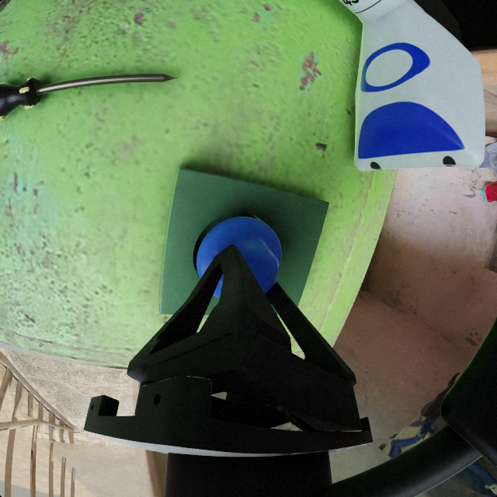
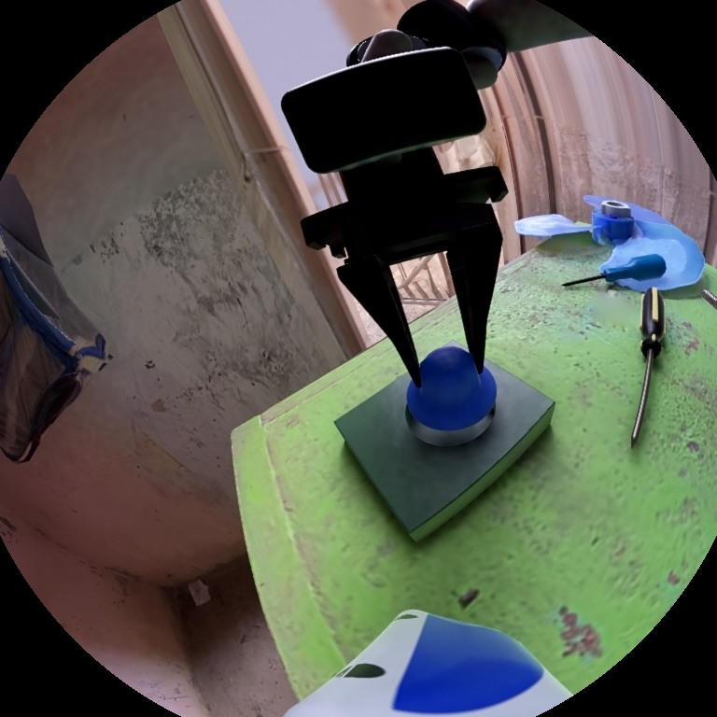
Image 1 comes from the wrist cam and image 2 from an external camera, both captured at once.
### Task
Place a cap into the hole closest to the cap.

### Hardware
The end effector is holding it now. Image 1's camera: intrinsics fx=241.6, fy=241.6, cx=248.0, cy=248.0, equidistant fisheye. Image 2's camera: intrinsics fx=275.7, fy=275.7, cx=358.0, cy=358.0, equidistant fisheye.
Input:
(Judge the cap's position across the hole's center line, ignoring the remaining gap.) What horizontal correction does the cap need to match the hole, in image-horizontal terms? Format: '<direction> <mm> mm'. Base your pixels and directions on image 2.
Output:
left 3 mm
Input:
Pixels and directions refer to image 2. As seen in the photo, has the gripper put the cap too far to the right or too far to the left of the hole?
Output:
It has put it too far to the right.
